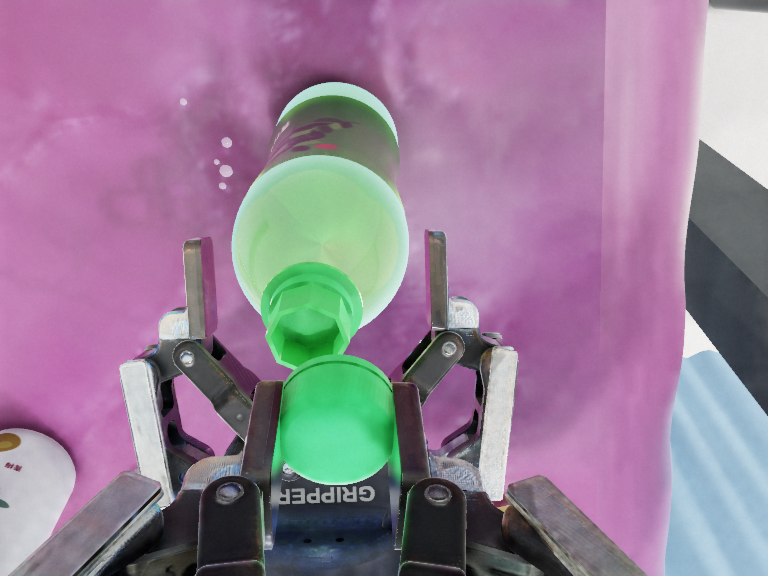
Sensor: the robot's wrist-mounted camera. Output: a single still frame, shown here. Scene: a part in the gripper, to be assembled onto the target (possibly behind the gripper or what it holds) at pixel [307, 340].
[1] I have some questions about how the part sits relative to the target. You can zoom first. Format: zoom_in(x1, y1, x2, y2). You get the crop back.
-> zoom_in(190, 240, 480, 530)
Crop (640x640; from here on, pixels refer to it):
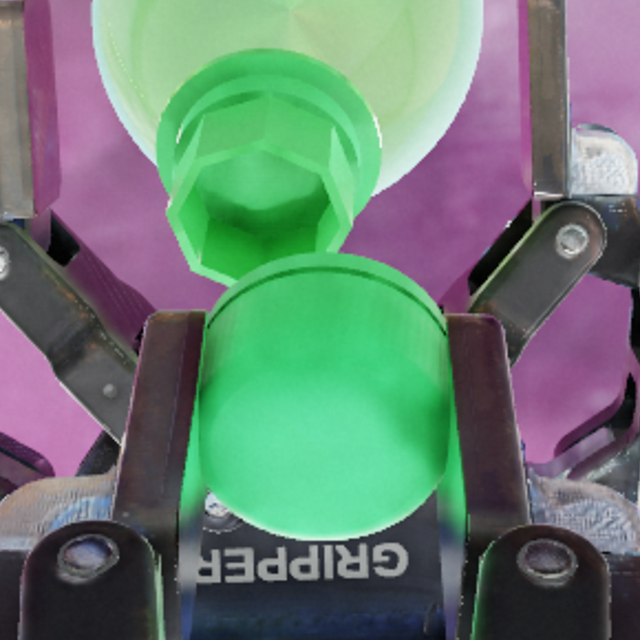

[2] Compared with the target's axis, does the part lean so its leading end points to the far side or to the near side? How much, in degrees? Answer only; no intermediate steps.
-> 1 degree to the near side

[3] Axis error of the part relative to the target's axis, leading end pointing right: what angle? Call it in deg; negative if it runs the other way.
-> 0
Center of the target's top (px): [259, 220]
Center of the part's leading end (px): [326, 356]
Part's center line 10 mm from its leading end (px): [323, 411]
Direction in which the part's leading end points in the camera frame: [-0.02, -0.49, 0.87]
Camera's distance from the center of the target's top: 21.7 cm
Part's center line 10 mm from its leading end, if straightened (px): [323, 410]
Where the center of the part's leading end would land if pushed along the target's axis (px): [335, 225]
